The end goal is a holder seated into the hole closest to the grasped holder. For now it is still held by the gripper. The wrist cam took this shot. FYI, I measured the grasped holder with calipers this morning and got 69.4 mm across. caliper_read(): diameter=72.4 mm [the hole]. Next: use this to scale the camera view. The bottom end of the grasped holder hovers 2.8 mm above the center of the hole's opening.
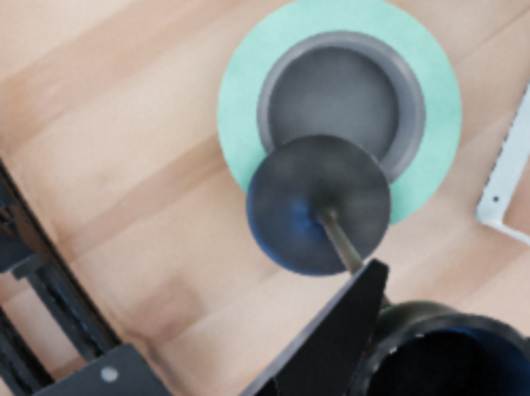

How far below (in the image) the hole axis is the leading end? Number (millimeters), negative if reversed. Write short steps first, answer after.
Leading end at [318, 205], hole at [342, 115]
Gap along the axis ≈ 2.8 mm
Pushed straight in, it lands at [318, 204]
Its miss has a component of 89.1 px toward the bottom of the picture
Scale that way ≈ 2.06 px/mm
Offset = 89.1 / 2.06 = 43.3 mm
=> 43.3

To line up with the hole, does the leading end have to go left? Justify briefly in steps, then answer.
Leading end at [318, 205], hole at [342, 115]
Gap along the axis ≈ 2.8 mm
Pushed straight in, it lands at [318, 204]
Its miss has a component of 24.5 px left
Scale that way ≈ 2.07 px/mm
Offset = 24.5 / 2.07 = 11.8 mm
=> No

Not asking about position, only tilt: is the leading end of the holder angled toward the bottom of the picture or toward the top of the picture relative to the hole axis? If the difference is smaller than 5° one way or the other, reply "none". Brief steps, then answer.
Leading end at [318, 205]
50 mm back along its center line: [329, 223]
If it were straight, that would be at [332, 223]
The difference has a component of 0.6 px toward the top of the picture
At about 2.39 px/mm, that's 0.6 / 2.39 = 0.3 mm
Its rear end leans asin(0.3 / 50) = 0° that way
=> none

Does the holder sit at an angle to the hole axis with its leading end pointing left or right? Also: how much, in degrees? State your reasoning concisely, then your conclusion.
Leading end at [318, 205]
50 mm back along its center line: [329, 223]
If it were straight, that would be at [332, 223]
The difference has a component of 3.5 px left
At about 2.46 px/mm, that's 3.5 / 2.46 = 1.4 mm
Its rear end leans asin(1.4 / 50) = 2° that way, so its leading end points right
=> Right, 2°
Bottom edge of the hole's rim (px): [342, 189]
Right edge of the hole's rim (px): [415, 115]
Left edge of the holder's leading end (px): [246, 205]
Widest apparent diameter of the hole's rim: 149 px
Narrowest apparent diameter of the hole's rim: 147 px
